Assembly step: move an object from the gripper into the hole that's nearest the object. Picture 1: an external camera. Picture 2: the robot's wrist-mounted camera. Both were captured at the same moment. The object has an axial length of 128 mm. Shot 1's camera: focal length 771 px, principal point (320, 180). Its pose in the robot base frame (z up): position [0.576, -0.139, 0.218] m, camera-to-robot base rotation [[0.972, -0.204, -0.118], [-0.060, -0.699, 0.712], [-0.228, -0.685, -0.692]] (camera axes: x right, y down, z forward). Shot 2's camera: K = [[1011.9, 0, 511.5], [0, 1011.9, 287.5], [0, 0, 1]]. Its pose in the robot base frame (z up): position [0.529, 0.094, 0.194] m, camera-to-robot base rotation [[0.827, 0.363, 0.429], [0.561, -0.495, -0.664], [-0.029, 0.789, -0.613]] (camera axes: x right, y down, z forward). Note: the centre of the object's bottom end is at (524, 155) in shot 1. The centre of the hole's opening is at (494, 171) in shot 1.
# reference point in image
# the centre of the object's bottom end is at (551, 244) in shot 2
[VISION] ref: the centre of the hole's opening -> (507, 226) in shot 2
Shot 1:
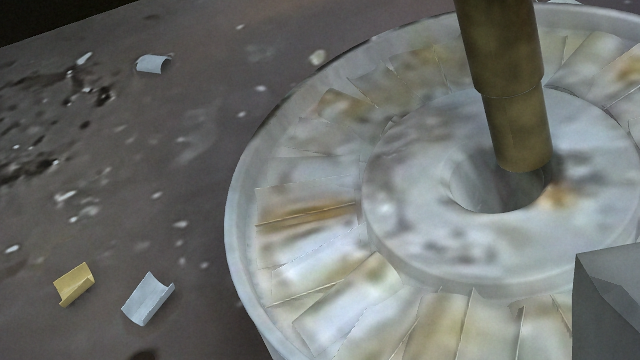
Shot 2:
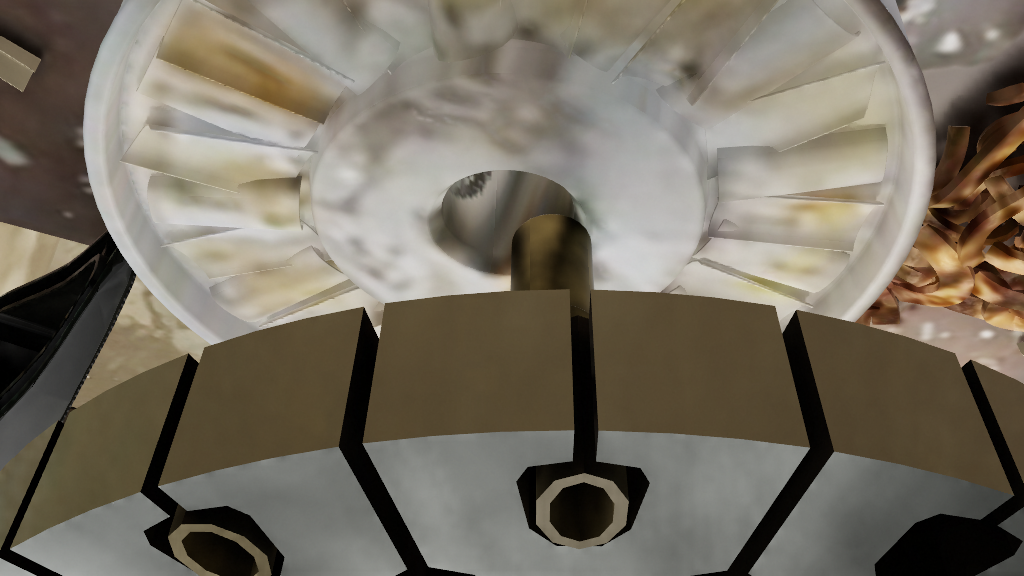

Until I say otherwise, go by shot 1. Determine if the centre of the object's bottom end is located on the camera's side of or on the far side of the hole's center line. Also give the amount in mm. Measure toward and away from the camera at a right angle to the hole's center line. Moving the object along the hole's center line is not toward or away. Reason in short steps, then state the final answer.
Shot 1: leading end at (524, 155), hole at (494, 171)
Shot 2: leading end at (551, 244), hole at (507, 226)
Let g be the gap along the axis, d the offset away from shot 1's camera, and s the offset to the right in shot 1
s ≈ 7.1 mm
In shot 1 it looks 3.2 mm out along the axis: 0.7 g + 0.72 d - 0.02 s = 3.2
In shot 2 it looks 2.6 mm out along the axis: 0.75 g - 0.49 d + 0.44 s = 2.6
Solving: g = 1.4 mm, d = 3.3 mm
Answer: far side, 3.3 mm
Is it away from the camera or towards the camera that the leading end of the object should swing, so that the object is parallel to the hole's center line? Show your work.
If it were straight, the object would be seen about 45° from end-on
It's seen about 52° from end-on
Its rear end leans 52 - 45 = 7° away from the camera, so its leading end points towards the camera
Answer: away
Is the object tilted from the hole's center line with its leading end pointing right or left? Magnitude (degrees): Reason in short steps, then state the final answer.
Leading end at (524, 155)
30 mm back along its center line: (502, 45)
If it were straight, that would be at (518, 52)
The difference has a component of 15.5 px left
At about 4.92 px/mm, that's 15.5 / 4.92 = 3.2 mm
Its rear end leans asin(3.2 / 30) = 6° that way, so its leading end points right
Answer: right, 6°
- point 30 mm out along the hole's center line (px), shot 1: (484, 72)
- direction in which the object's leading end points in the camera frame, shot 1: [0.31, 0.76, 0.57]
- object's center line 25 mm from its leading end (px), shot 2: (553, 354)
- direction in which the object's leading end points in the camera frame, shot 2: [0.02, -0.68, 0.73]
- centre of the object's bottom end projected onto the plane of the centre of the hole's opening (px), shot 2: (551, 237)
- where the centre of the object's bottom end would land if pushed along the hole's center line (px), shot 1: (524, 159)
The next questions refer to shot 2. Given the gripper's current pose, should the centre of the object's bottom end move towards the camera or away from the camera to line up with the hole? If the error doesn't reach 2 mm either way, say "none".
towards
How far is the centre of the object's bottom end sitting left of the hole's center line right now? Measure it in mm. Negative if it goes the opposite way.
-7.3
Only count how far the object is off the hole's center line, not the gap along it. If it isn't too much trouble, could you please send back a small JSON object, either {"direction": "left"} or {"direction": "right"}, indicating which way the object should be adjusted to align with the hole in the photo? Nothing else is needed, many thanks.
{"direction": "left"}
